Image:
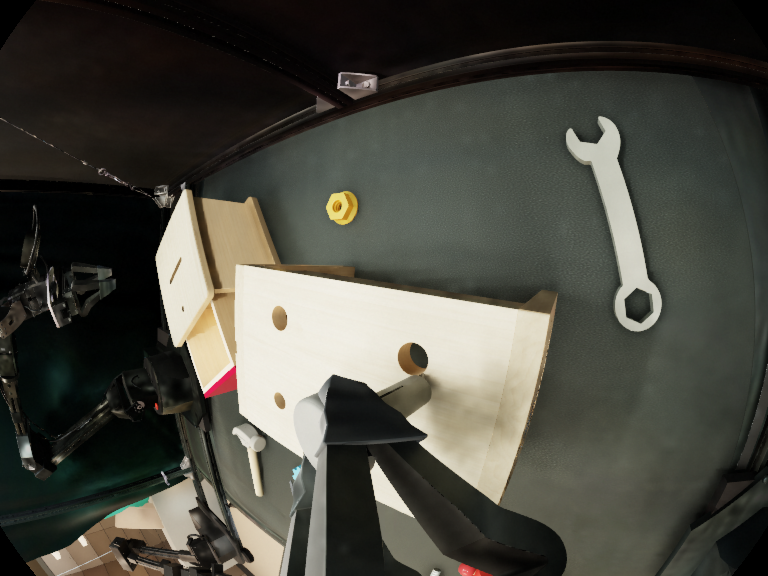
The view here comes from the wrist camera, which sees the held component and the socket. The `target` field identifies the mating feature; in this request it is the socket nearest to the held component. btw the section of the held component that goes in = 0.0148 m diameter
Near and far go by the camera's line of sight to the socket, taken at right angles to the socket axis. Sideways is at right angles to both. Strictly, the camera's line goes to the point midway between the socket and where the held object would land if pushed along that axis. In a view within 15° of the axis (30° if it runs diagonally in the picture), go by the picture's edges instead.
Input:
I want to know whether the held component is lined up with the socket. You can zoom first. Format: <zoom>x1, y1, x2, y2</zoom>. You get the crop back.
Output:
<zoom>350, 300, 480, 430</zoom>
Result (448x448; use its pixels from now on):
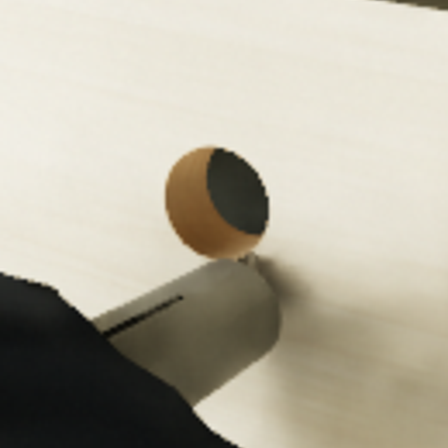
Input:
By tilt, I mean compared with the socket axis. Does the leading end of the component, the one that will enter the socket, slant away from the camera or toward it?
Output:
toward
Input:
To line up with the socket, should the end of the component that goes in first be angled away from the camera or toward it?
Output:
away
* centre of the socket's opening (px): [215, 204]
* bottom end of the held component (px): [237, 308]
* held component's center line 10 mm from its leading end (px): [188, 338]
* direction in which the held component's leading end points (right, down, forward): [0.68, -0.13, 0.72]
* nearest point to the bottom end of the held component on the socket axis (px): [204, 209]
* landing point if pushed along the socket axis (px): [247, 301]
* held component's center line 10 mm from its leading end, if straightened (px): [200, 334]
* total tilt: 12 deg
